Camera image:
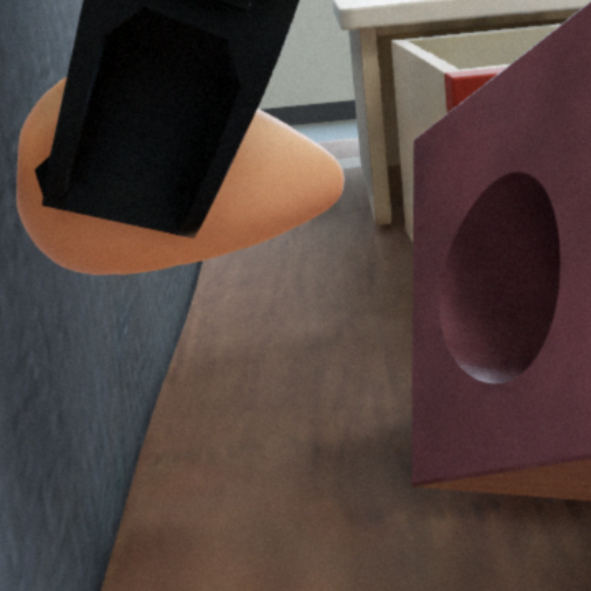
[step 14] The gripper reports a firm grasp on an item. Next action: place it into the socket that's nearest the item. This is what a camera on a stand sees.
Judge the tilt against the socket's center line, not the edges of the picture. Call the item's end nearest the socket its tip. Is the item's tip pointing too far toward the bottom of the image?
No

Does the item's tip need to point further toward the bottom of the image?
Yes

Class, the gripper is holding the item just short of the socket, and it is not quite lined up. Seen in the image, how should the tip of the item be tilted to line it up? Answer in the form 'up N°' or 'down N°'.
down 10°

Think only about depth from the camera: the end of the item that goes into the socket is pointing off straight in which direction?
Toward the camera

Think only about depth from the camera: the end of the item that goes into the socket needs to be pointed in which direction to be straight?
Away from the camera

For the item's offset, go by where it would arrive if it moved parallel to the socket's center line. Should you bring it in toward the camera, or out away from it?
In toward the camera

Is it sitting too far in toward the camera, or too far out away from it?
Too far out away from it

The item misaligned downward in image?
No
